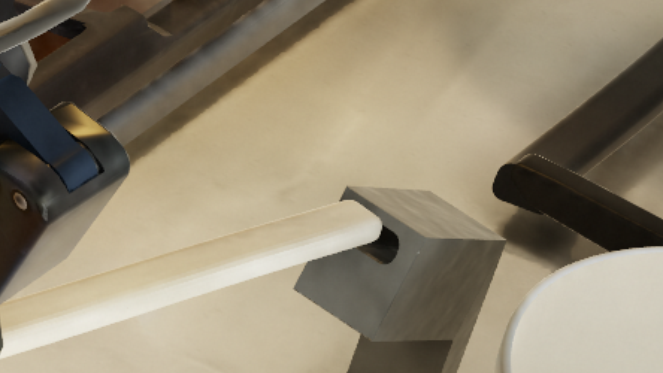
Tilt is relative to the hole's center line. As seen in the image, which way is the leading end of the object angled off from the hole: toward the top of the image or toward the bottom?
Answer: top
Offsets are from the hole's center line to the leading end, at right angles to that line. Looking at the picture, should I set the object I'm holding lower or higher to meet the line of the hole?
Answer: lower
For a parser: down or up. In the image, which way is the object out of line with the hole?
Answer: up
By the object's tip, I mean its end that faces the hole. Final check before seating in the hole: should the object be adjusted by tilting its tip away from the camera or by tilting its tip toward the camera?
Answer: It should be adjusted by tilting its tip 14° away from the camera.
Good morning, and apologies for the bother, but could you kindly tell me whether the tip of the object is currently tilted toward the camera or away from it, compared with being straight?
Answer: Toward
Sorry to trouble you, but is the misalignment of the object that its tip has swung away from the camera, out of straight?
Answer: No
